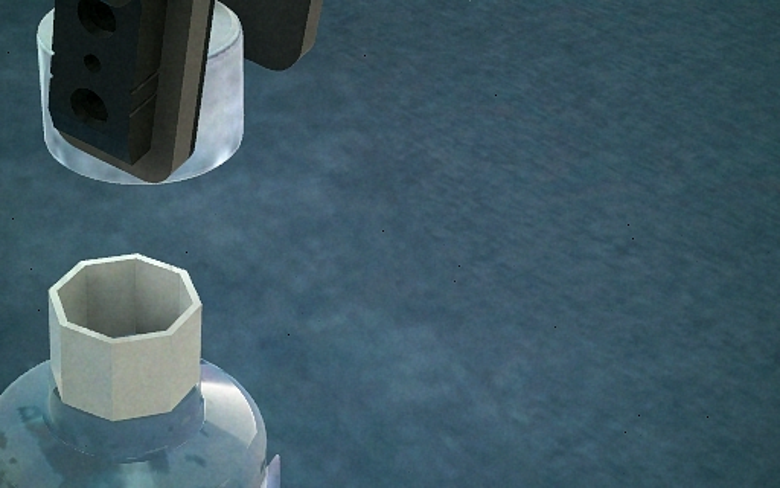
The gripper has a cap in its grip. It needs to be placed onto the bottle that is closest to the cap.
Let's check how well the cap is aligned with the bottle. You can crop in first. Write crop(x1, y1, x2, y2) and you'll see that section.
crop(0, 18, 470, 488)
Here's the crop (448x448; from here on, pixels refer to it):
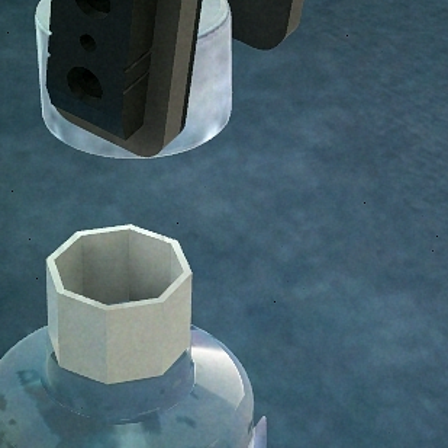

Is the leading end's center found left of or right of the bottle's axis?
Right

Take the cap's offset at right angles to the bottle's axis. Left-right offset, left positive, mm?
-3.0 mm

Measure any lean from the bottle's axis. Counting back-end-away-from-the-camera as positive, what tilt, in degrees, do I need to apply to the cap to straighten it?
-4 degrees

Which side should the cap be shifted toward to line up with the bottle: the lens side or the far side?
the far side

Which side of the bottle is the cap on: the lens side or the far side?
the lens side

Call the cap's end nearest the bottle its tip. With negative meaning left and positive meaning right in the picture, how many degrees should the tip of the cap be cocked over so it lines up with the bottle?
-3°

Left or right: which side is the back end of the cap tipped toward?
Left
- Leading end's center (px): (137, 116)
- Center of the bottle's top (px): (119, 264)
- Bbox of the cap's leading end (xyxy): [43, 74, 230, 162]
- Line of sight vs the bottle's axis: 53°
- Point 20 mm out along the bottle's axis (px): (120, 176)
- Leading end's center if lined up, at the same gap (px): (120, 111)
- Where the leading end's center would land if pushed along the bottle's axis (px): (135, 269)
